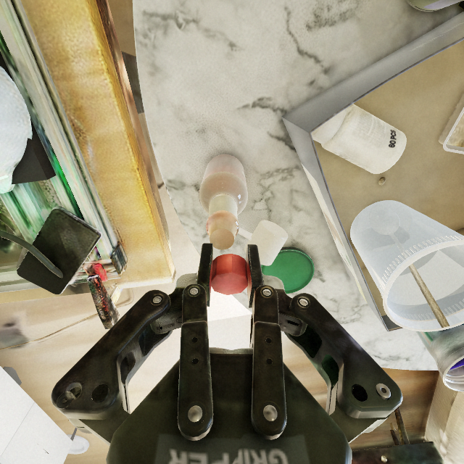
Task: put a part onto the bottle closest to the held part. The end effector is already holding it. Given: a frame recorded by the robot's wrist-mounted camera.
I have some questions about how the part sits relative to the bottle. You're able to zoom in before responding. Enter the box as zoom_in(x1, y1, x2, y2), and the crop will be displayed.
zoom_in(180, 190, 280, 290)
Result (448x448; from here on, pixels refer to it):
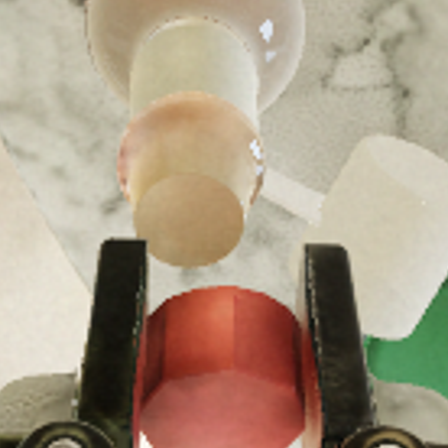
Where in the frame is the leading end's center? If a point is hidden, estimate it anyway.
(221, 340)
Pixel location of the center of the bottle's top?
(189, 222)
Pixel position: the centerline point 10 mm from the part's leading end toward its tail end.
(221, 395)
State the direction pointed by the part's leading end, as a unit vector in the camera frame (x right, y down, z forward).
[0.00, -0.68, 0.73]
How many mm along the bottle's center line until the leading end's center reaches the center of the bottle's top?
21.9 mm
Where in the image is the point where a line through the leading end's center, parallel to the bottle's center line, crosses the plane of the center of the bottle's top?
(221, 262)
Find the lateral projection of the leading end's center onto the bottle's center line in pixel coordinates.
(186, 297)
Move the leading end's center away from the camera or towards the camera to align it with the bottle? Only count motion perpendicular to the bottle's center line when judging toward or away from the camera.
Towards
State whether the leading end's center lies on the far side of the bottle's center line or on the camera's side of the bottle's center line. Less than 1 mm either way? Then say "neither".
Far side
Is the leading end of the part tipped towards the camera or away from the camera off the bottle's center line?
Towards
